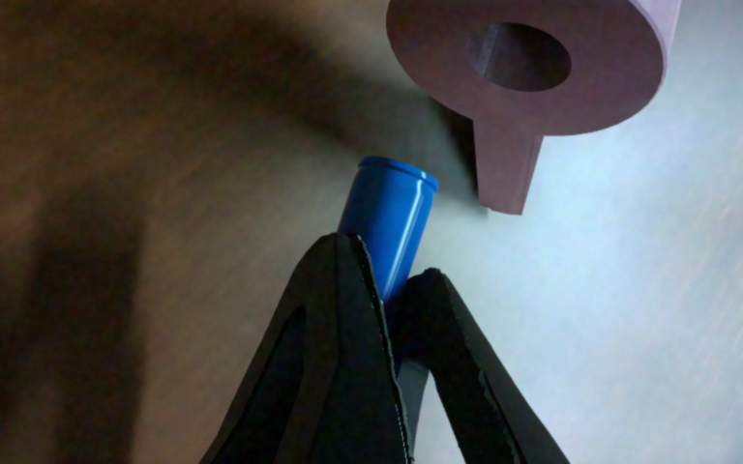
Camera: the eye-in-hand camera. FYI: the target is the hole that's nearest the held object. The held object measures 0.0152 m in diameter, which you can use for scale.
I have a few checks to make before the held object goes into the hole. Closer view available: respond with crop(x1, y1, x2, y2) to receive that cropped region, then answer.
crop(180, 0, 550, 370)
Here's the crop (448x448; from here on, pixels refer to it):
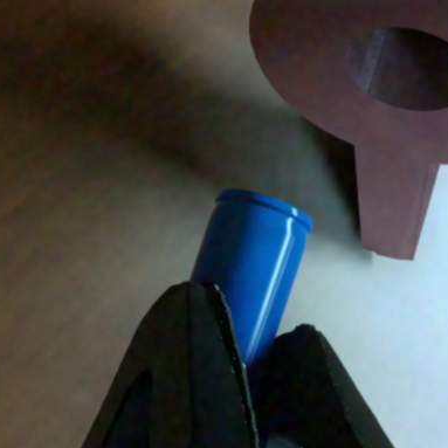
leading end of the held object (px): [265, 209]
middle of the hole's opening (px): [408, 71]
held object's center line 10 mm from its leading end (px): [244, 271]
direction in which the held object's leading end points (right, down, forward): [0.31, -0.94, 0.17]
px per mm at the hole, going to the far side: 4.0
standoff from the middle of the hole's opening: 27.8 mm
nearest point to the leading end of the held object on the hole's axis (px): [360, 225]
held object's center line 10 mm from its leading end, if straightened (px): [244, 267]
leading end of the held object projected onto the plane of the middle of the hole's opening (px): [317, 62]
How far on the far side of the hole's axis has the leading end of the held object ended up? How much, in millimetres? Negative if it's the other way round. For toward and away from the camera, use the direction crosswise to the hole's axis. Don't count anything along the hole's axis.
4.6
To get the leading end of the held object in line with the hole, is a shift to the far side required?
no
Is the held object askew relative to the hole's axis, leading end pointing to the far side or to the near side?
near side
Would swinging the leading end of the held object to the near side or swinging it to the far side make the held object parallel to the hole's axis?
far side
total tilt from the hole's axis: 10 degrees
